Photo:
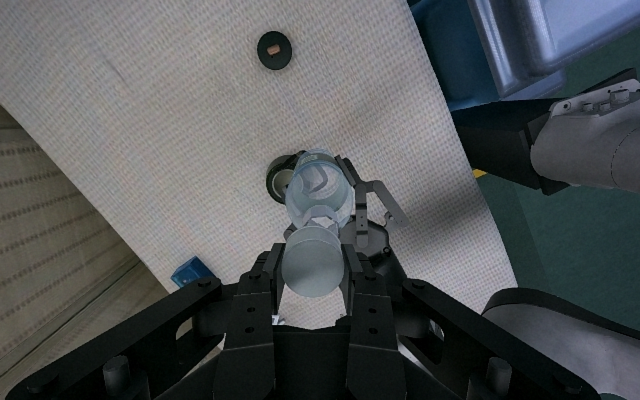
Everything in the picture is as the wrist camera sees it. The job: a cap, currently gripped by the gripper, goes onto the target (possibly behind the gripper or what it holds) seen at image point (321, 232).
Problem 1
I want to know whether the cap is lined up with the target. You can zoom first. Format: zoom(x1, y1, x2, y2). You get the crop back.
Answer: zoom(250, 190, 370, 310)
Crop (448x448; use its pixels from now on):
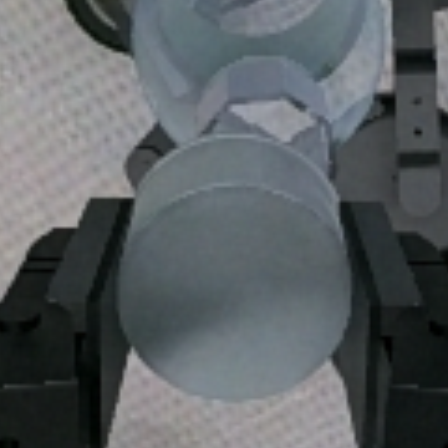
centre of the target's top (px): (266, 159)
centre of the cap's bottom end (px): (235, 235)
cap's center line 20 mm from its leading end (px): (234, 292)
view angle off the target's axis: 25°
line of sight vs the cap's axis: 22°
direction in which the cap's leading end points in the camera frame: [-0.02, -0.19, 0.98]
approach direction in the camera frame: [-0.02, -0.31, 0.95]
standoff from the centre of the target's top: 28 mm
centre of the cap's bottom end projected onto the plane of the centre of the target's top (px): (236, 158)

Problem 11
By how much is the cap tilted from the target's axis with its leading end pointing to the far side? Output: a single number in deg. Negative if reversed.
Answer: 7

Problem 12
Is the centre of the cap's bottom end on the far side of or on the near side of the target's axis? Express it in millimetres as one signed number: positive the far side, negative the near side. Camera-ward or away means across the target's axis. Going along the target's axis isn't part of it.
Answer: 0

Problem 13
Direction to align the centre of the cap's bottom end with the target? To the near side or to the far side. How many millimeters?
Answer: 0 mm

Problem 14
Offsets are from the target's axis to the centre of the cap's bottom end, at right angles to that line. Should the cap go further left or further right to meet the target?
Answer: right
